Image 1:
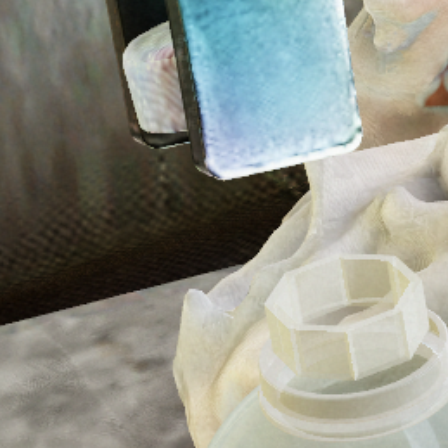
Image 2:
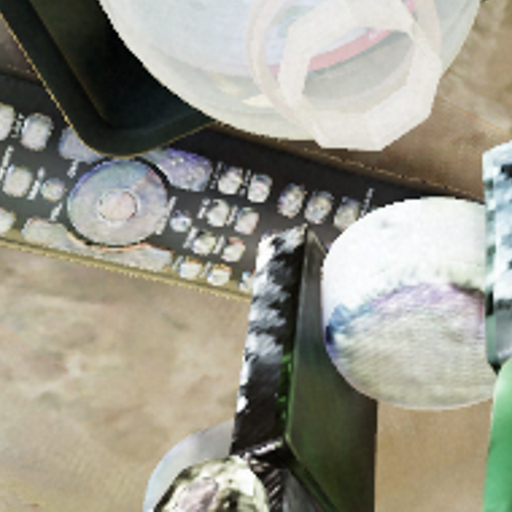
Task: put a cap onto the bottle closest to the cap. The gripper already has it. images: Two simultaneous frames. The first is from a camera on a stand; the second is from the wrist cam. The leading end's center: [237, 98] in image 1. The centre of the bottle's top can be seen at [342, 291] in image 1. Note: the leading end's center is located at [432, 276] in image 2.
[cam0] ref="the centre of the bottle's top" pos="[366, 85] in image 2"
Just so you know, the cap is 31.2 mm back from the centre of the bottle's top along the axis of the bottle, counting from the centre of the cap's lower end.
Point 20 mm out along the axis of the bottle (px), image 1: [319, 163]
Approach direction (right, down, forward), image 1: [0.17, 0.86, 0.47]
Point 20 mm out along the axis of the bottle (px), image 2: [404, 164]
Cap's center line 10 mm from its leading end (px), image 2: [435, 339]
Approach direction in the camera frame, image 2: [-0.30, -0.46, 0.83]
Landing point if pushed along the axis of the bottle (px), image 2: [371, 142]
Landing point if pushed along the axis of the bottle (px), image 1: [275, 299]

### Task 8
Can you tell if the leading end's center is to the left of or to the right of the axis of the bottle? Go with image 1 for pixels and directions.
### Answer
Left

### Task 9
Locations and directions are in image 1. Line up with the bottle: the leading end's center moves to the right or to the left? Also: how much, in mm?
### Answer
Right, 9 mm

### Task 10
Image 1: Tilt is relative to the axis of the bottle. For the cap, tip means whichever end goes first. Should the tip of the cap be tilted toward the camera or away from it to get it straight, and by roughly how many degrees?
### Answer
Away from the camera, 15°

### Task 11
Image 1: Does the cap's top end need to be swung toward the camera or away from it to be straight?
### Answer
The top end needs to be swung toward the camera.

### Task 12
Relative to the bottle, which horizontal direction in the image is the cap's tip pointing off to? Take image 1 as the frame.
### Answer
Right

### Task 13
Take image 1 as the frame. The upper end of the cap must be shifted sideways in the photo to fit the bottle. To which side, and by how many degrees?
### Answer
Right, 6°

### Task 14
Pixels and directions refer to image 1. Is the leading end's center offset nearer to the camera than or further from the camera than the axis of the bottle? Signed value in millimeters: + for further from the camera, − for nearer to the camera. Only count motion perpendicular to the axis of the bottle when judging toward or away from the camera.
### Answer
1
